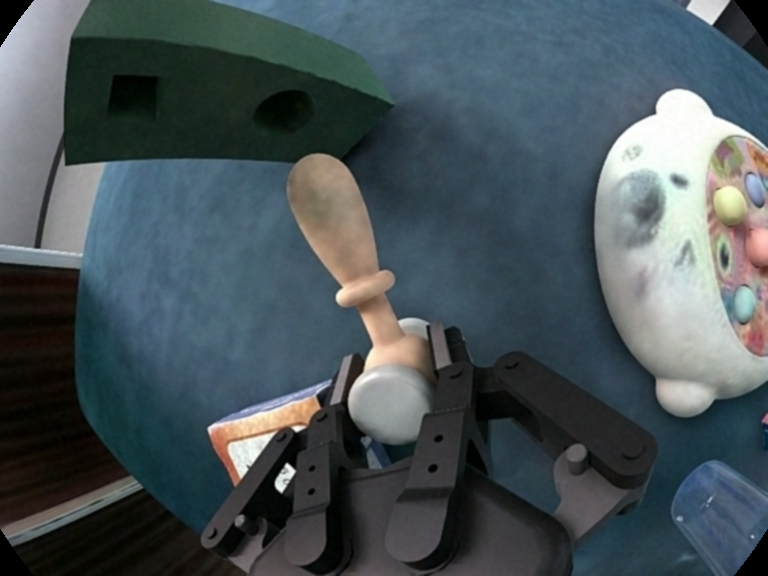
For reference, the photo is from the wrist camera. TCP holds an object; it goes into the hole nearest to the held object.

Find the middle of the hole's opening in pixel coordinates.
(284, 114)
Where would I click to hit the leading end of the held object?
(307, 158)
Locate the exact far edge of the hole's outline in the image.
(291, 133)
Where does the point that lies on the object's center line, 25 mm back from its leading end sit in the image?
(327, 204)
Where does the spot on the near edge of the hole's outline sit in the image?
(275, 93)
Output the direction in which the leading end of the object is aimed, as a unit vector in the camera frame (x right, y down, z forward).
[-0.41, -0.91, -0.09]
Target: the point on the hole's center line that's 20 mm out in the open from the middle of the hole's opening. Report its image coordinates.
(295, 142)
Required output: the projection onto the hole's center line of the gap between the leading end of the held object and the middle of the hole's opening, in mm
28.1 mm
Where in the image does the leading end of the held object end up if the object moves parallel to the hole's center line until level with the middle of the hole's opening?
(290, 118)
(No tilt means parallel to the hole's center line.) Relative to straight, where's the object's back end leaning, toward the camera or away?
It's leaning away from the camera.
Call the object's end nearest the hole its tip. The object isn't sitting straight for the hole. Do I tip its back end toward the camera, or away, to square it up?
Toward
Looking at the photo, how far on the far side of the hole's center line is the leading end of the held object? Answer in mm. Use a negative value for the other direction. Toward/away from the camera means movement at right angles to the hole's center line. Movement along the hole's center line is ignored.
4.2
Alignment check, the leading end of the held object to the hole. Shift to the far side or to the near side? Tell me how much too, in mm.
near side, 4.2 mm
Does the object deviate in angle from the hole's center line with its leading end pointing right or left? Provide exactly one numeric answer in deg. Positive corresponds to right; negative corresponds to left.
-1
